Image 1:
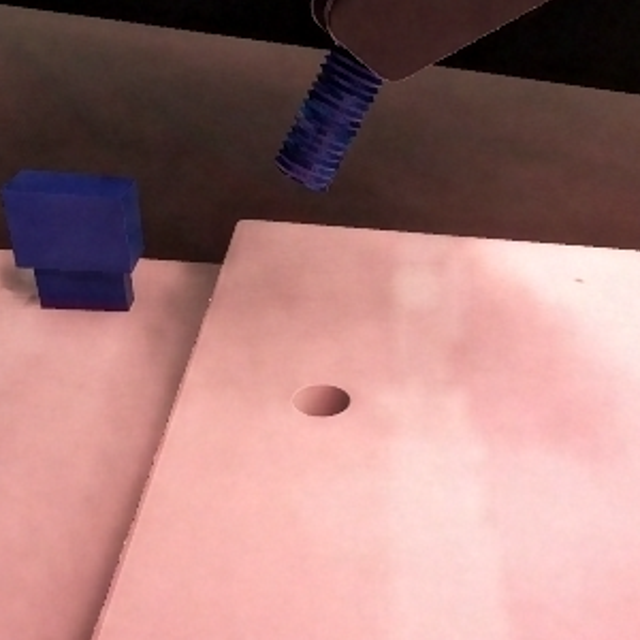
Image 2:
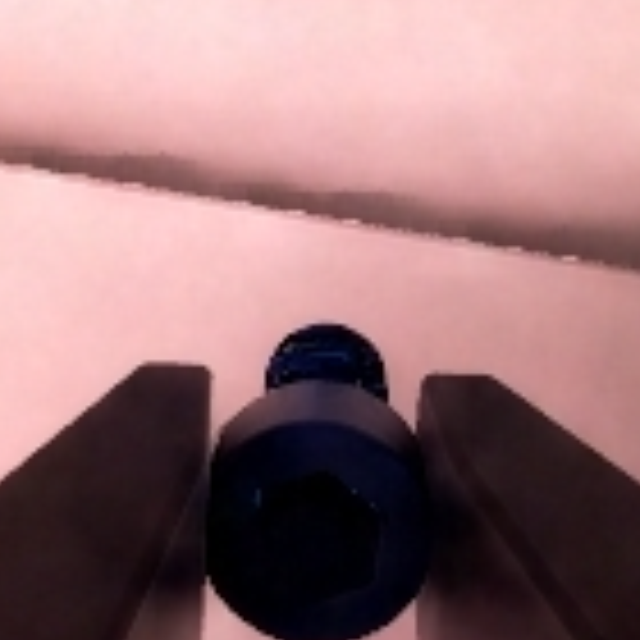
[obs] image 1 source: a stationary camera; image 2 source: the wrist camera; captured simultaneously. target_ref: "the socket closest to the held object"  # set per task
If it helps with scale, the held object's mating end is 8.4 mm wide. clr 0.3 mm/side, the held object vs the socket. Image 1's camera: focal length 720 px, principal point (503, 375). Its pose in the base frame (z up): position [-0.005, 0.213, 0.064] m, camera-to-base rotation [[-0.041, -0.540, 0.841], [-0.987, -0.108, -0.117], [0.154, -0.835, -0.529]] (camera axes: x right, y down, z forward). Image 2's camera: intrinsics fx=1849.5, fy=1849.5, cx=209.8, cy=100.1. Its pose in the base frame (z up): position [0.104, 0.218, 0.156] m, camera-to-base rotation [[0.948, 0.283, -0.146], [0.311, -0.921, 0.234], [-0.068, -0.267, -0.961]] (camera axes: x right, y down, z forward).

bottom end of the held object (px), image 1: (300, 176)
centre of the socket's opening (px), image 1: (321, 399)
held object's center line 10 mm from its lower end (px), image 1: (331, 112)
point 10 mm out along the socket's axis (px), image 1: (322, 347)
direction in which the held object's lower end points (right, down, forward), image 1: [-0.52, 0.78, 0.35]
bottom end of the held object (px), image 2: (326, 378)
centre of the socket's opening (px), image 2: (261, 460)
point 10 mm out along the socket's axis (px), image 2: (256, 450)
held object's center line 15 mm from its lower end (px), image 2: (322, 450)
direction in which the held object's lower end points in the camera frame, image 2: [0.08, -0.14, 0.99]
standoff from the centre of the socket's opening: 35.1 mm
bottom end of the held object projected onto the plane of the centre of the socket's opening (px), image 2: (329, 428)
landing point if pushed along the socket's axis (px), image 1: (299, 380)
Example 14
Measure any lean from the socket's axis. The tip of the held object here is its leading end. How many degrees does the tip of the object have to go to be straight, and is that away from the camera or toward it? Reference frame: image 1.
3°, away from the camera
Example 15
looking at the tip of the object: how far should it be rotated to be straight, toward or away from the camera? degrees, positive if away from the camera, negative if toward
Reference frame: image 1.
+3°
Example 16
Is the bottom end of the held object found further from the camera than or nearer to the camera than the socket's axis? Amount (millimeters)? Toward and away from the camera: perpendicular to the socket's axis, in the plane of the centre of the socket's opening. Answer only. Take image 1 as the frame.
5.4 mm further
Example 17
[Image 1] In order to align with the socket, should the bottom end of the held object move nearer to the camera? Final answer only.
yes
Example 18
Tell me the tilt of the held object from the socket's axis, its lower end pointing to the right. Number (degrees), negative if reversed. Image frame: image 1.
-23
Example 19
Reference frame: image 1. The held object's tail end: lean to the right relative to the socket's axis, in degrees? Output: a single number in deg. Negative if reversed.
23
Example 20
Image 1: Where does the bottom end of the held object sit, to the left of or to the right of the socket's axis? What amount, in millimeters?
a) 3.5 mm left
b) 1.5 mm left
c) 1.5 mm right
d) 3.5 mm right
a
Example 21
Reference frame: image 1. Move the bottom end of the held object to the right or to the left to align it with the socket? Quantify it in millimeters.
3.5 mm right
